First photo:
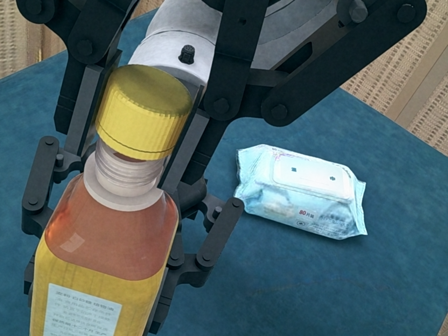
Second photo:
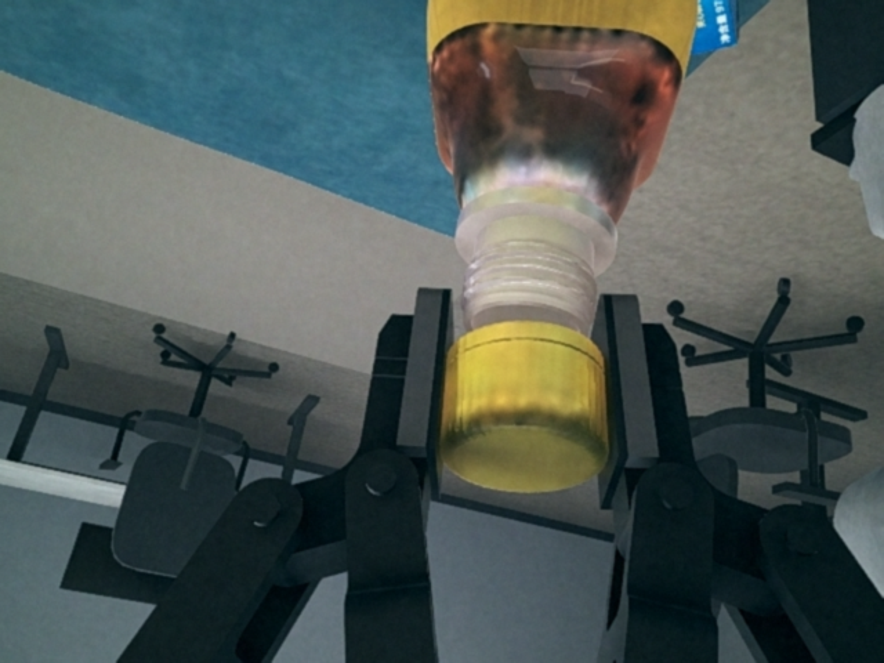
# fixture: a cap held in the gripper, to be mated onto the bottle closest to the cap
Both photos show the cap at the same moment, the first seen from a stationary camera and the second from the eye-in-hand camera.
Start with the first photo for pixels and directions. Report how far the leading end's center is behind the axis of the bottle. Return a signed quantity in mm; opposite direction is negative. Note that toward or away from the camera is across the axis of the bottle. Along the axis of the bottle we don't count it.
-1.8
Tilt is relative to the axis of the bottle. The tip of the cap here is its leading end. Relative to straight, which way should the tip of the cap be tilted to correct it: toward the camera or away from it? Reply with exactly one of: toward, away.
away
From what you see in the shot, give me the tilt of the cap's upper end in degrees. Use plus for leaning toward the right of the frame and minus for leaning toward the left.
6.3°
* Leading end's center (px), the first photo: (135, 133)
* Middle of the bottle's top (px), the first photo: (133, 141)
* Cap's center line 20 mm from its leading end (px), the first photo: (152, 90)
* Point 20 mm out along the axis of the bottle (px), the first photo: (141, 103)
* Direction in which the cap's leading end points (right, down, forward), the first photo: [-0.38, 0.72, 0.58]
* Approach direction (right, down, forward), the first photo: [-0.27, 0.65, 0.71]
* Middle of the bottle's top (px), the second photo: (524, 329)
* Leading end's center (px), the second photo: (523, 363)
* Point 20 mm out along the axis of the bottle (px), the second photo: (513, 425)
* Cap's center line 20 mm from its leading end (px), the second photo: (522, 457)
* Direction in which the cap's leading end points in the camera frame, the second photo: [0.07, -0.83, 0.55]
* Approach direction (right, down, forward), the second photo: [0.15, -0.90, 0.41]
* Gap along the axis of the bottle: 6.4 mm
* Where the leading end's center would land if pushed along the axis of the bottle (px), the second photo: (527, 333)
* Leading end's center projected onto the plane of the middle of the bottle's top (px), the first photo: (133, 144)
